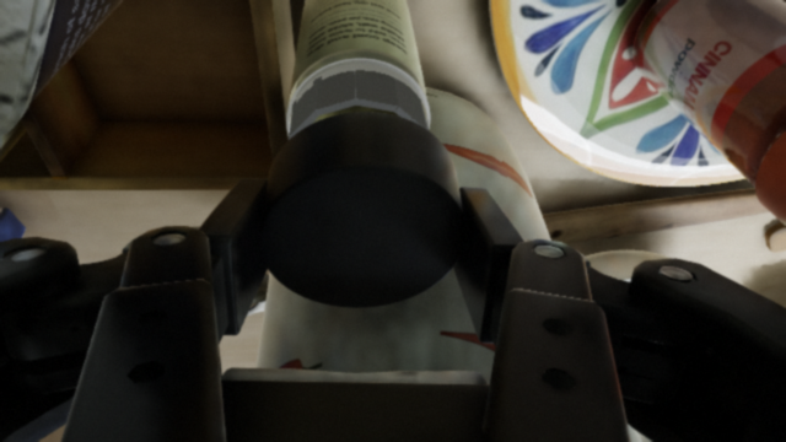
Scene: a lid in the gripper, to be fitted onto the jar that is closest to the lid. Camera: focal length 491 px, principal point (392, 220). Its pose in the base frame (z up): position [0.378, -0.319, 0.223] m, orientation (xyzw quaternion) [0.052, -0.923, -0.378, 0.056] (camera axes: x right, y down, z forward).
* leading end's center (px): (362, 192)
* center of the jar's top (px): (361, 165)
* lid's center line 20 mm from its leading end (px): (364, 248)
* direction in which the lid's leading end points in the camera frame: [-0.06, -0.70, 0.71]
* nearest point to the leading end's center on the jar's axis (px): (362, 204)

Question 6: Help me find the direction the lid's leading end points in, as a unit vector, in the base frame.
[-0.01, 0.00, -1.00]

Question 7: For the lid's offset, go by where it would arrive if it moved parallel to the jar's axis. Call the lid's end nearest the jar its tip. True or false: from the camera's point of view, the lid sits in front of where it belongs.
True

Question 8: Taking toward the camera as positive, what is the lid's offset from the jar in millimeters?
4.3 mm

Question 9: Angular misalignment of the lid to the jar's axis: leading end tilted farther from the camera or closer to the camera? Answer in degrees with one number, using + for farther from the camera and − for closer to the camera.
0

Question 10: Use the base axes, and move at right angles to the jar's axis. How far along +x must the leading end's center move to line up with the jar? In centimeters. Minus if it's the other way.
-0.03

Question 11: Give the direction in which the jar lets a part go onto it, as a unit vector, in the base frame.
[0.00, 0.00, -1.00]

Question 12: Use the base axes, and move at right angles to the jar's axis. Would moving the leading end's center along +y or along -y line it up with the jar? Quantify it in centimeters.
+y, 0.43 cm
